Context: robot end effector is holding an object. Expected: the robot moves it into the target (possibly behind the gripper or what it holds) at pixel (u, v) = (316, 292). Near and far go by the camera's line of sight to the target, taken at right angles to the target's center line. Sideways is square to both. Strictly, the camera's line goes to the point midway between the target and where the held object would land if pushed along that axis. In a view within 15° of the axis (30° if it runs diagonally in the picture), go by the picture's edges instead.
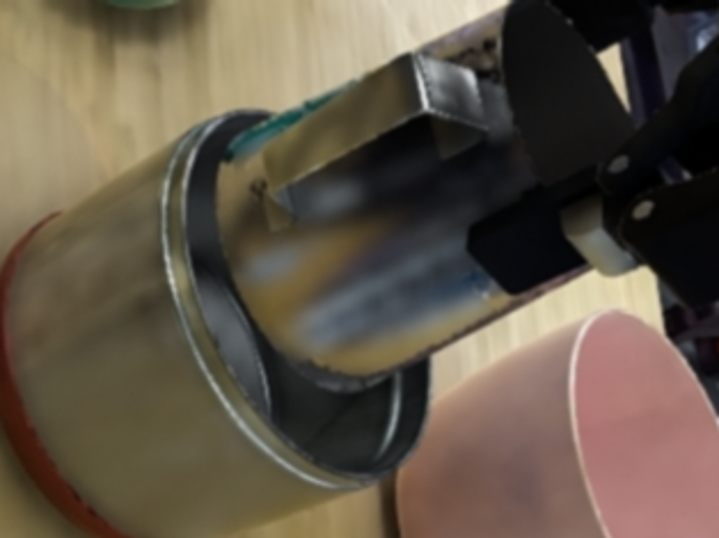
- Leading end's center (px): (308, 260)
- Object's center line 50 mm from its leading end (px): (456, 185)
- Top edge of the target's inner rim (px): (233, 116)
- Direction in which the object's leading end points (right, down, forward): [-0.71, 0.24, 0.66]
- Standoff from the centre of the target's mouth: 5.7 mm
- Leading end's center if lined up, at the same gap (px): (332, 284)
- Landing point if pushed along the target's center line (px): (292, 268)
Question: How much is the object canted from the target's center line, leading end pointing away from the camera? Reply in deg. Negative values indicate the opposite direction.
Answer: -1
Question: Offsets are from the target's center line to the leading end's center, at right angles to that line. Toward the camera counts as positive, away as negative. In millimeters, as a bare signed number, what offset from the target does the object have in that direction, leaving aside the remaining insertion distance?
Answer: 6.0
